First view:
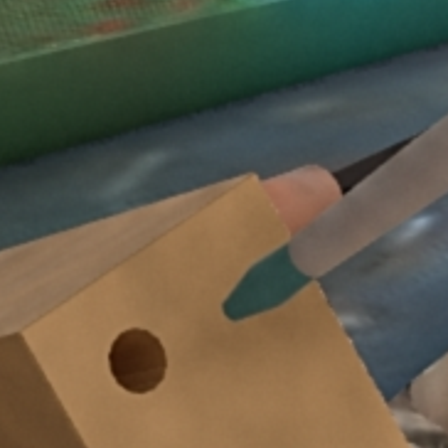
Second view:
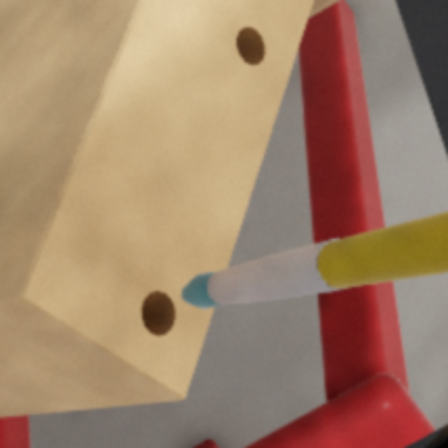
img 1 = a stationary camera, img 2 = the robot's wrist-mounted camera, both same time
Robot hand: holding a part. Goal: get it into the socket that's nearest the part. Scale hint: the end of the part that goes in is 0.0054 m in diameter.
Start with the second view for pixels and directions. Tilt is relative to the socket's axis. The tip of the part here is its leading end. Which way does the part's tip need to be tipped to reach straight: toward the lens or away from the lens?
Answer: Toward the lens, by 20.4°.
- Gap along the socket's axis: 11.3 mm
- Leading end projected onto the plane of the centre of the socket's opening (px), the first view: x=169, y=327
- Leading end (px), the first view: x=229, y=312
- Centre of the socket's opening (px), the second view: x=158, y=313
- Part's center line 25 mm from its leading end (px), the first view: x=396, y=190
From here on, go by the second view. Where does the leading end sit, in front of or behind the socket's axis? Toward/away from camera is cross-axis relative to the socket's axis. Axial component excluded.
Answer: In front
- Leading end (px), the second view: x=187, y=294
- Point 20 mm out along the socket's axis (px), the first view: x=244, y=335
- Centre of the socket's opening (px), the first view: x=137, y=360
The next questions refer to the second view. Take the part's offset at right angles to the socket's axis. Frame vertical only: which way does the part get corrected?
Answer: Toward the bottom
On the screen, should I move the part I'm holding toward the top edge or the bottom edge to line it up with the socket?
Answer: bottom
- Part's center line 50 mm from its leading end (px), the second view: x=365, y=258
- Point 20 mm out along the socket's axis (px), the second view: x=259, y=297
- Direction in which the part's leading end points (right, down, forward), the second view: [-0.46, 0.23, 0.86]
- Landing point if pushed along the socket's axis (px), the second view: x=132, y=303
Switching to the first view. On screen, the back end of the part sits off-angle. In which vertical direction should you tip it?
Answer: Down
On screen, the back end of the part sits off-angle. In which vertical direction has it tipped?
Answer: Up
